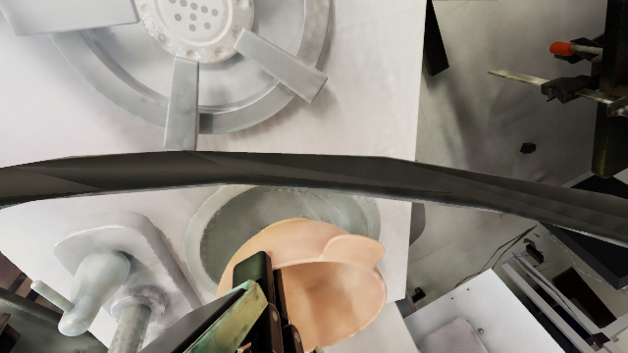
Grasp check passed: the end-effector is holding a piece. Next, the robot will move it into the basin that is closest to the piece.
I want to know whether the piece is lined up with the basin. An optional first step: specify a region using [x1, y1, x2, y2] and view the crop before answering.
[140, 33, 460, 353]
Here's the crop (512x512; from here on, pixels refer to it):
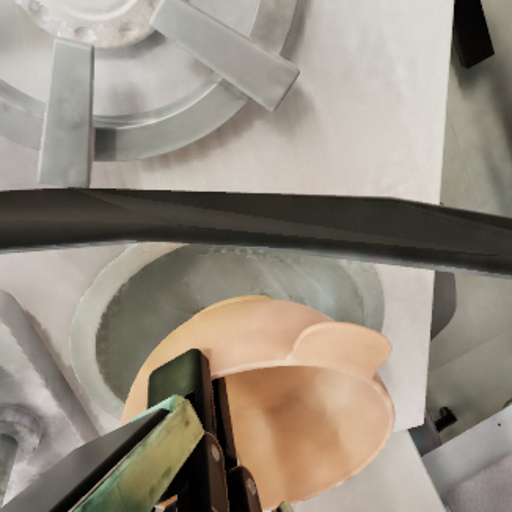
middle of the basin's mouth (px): x=238, y=344
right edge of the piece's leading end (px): x=316, y=332
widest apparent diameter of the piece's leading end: 144 px
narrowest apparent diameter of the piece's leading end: 93 px
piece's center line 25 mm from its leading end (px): x=252, y=387
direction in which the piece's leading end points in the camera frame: [-0.18, -0.60, 0.78]
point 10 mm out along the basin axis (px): x=240, y=359
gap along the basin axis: 6.6 mm
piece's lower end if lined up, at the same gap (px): x=239, y=354
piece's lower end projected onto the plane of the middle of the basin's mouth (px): x=244, y=336

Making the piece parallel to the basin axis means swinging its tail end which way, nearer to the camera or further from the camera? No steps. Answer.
nearer

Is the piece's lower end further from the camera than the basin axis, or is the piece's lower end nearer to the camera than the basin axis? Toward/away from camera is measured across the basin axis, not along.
nearer

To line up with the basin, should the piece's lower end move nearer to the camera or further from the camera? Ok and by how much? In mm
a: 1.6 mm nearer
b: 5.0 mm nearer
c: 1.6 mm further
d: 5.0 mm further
d

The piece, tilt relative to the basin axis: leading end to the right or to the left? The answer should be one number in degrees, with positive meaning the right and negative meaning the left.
+1.3
